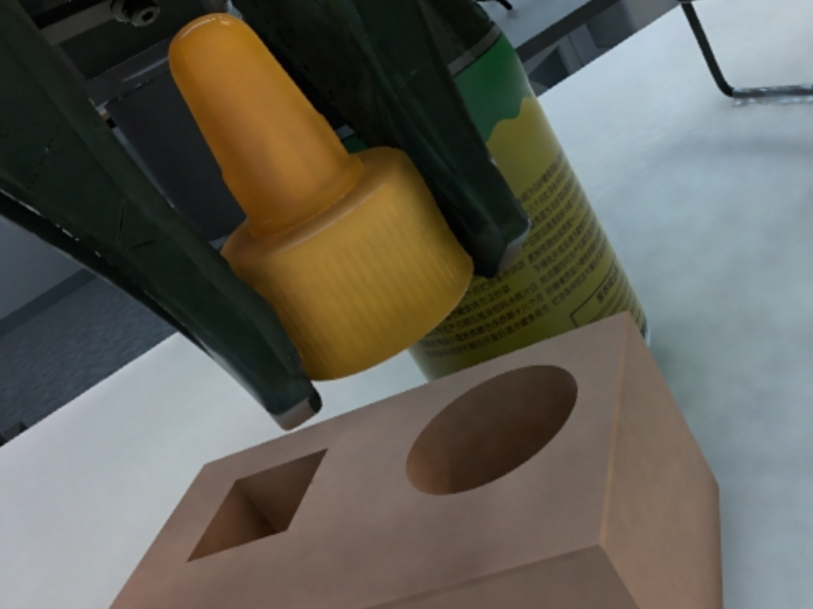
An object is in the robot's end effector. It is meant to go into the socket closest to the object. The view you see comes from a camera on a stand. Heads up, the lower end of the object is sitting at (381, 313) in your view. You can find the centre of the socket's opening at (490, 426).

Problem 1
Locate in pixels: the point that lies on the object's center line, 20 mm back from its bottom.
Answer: (307, 199)
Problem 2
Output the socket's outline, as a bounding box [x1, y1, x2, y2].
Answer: [405, 364, 577, 494]
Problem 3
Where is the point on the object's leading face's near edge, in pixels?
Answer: (404, 352)
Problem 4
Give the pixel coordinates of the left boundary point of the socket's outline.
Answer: (407, 479)
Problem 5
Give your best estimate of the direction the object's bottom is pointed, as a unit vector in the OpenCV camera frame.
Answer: [0.44, 0.76, 0.48]
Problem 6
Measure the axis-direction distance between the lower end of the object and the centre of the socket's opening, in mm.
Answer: 28.7
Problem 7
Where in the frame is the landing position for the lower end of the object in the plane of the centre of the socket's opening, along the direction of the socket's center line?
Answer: (474, 457)
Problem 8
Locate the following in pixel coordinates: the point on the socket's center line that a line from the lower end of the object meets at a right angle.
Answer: (401, 285)
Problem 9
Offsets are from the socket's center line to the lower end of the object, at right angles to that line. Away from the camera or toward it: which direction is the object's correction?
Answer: Away from the camera.
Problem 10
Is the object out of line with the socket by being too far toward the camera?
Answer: Yes
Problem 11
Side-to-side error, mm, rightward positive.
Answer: -4.8 mm
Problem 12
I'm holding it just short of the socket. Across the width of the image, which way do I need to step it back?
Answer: To the right.
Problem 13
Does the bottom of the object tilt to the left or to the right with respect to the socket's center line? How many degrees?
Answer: 0.0°
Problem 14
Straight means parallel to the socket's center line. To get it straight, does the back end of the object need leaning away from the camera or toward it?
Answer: Away from the camera
